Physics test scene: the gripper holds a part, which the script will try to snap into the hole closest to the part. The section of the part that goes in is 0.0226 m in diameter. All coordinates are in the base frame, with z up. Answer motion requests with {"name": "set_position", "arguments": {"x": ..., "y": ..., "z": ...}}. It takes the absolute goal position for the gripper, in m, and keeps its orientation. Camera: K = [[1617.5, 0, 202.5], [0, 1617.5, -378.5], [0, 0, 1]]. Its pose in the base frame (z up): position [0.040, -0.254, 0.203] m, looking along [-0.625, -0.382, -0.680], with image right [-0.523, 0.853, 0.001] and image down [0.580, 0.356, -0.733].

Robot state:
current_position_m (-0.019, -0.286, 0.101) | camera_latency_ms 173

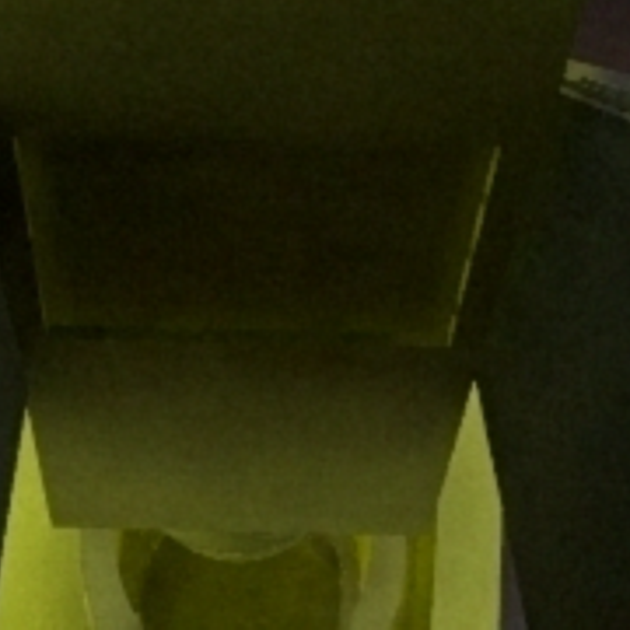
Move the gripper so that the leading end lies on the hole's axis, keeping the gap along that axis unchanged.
{"name": "set_position", "arguments": {"x": -0.015, "y": -0.283, "z": 0.101}}
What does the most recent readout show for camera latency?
173 ms
